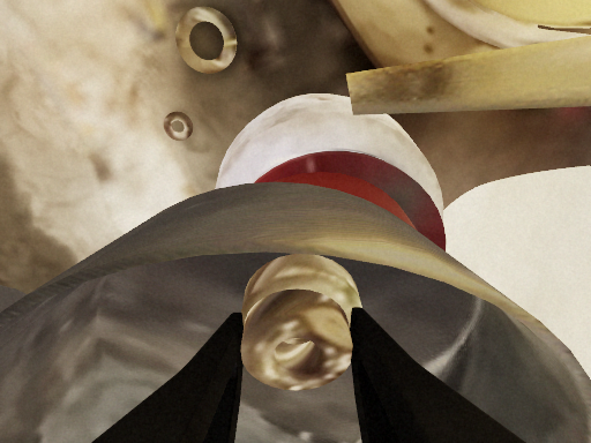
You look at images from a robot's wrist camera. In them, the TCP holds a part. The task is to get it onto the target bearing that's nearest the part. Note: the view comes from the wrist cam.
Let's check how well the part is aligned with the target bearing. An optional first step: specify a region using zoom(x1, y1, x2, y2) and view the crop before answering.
zoom(160, 170, 410, 420)
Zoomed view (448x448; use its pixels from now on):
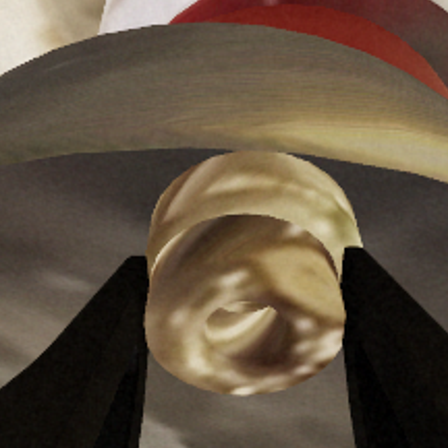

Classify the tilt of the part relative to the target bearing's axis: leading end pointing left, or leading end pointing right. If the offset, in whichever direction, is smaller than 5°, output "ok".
ok

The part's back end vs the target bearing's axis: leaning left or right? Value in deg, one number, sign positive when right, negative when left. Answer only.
-1

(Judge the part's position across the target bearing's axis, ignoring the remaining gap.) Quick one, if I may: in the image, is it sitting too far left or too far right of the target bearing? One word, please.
left

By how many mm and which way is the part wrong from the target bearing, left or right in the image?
2.0 mm left

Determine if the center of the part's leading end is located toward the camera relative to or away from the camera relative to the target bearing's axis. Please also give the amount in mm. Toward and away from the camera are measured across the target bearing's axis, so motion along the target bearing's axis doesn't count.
away, 2.2 mm

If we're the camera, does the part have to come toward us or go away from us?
toward us

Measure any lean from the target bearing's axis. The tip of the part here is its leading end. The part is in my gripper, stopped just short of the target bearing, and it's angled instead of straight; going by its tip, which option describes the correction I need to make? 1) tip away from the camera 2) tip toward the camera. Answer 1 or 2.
1
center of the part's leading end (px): [244, 286]
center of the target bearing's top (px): [254, 273]
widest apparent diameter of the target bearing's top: 220 px
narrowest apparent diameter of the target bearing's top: 167 px
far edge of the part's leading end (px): [247, 349]
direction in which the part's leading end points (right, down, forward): [-0.01, -0.49, 0.87]
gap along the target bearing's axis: 0.9 mm
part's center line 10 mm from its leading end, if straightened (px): [245, 329]
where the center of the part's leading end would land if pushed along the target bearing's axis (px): [244, 282]
